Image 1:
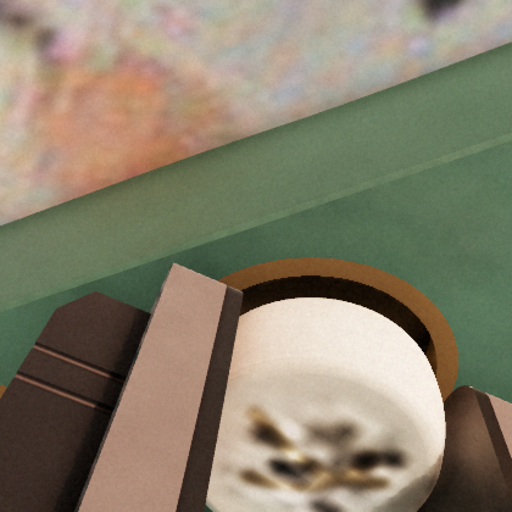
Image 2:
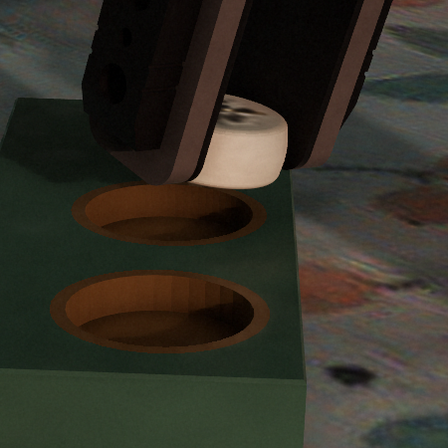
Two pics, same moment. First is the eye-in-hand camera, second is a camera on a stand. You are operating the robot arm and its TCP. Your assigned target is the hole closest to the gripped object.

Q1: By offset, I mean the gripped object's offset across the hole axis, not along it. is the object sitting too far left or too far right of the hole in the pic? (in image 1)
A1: too far right
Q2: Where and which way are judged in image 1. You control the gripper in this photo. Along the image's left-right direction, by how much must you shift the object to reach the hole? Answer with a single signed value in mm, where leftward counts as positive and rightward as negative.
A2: +0.6 mm
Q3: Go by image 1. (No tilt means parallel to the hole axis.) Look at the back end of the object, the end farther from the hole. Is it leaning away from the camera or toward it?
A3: Toward it
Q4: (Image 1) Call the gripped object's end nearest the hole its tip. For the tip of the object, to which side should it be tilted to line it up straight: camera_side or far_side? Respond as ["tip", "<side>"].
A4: ["tip", "camera_side"]
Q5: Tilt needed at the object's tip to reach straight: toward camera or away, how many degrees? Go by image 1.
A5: Toward, 7°
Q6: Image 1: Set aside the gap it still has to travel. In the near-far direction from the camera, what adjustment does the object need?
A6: Move it farther from the camera.
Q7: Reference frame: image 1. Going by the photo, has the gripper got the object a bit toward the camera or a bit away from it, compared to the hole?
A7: A bit toward the camera, 7.2 mm.
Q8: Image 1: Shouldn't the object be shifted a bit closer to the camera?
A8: No
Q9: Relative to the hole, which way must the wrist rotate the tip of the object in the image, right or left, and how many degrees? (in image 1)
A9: Left, 4 degrees
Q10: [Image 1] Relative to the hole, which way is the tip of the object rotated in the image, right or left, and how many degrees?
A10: Right, 4 degrees
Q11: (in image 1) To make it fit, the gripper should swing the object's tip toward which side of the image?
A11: Left
